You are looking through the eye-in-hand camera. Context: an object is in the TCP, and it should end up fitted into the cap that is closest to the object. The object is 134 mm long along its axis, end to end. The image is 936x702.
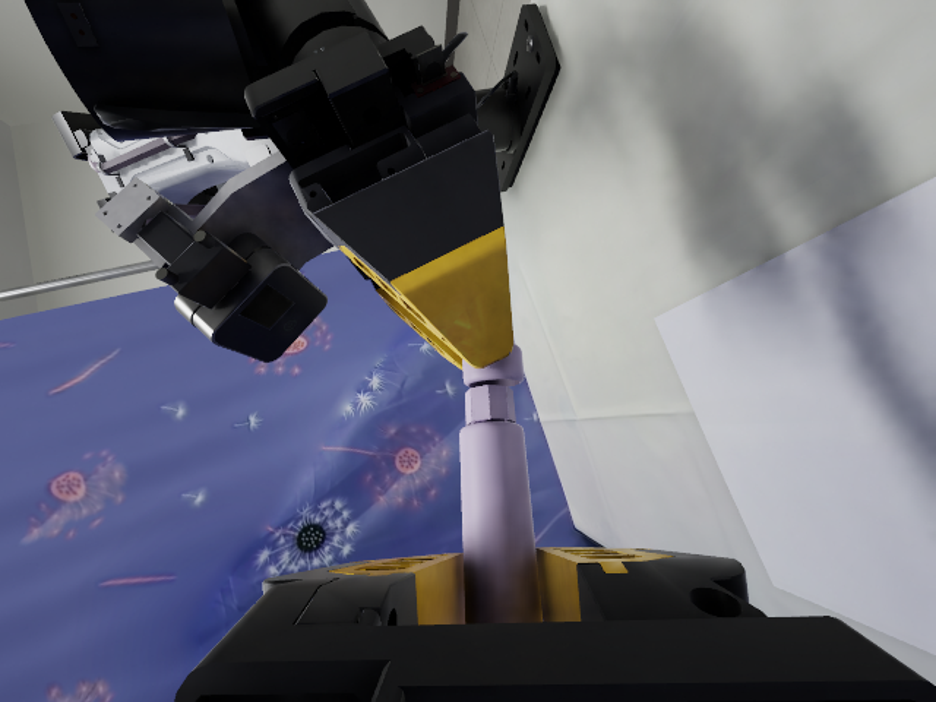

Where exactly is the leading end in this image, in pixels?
(488, 392)
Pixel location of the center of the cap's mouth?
(494, 384)
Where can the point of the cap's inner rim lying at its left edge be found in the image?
(468, 385)
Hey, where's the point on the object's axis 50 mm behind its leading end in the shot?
(499, 553)
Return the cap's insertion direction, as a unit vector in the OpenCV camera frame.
[-0.05, -0.96, 0.26]
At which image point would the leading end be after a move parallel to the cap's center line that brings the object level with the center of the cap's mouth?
(488, 384)
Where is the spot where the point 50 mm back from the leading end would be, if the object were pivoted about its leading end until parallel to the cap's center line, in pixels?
(499, 549)
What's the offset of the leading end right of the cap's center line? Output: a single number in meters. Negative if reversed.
-0.0021
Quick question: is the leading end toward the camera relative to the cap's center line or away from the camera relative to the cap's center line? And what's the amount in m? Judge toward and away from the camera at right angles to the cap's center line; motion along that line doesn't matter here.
Unclear from this view: somewhere between 0.0040 m toward and 0.0090 m away. I'd look again from closer, or from another side.
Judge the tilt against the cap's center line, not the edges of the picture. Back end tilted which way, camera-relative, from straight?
Toward the camera.
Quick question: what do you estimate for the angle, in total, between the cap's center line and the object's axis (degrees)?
8 degrees
